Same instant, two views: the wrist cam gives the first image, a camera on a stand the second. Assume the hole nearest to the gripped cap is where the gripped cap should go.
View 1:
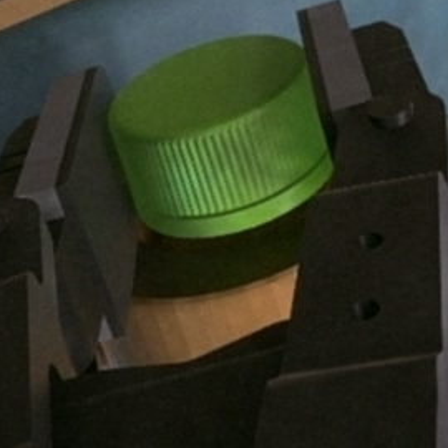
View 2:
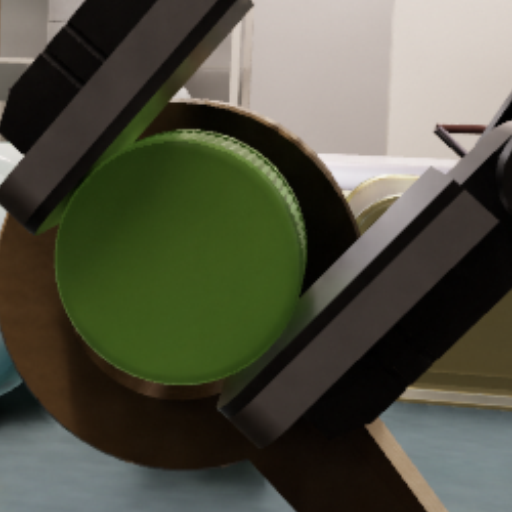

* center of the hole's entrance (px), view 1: (230, 189)
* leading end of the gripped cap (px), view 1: (238, 175)
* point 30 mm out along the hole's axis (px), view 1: (173, 13)
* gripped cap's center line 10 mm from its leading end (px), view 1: (218, 115)
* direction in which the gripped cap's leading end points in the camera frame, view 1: [0.26, 0.90, 0.34]
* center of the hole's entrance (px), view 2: (175, 288)
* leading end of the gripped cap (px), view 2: (188, 245)
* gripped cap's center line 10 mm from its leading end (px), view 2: (180, 257)
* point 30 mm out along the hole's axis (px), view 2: (145, 331)
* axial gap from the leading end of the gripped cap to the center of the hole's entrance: 5.6 mm
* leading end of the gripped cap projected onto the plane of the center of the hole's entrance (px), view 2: (192, 240)
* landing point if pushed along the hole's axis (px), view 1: (248, 207)
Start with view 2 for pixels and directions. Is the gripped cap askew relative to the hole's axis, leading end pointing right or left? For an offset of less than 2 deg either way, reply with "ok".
ok
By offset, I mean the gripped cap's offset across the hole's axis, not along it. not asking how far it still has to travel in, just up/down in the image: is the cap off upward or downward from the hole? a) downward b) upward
b
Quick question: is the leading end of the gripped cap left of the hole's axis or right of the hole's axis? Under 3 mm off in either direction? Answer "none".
none
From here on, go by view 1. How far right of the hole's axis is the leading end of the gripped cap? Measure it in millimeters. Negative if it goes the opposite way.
+1.8
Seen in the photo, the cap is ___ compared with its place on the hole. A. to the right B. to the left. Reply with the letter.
A
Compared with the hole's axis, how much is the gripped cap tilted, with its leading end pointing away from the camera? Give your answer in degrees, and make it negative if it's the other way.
-1
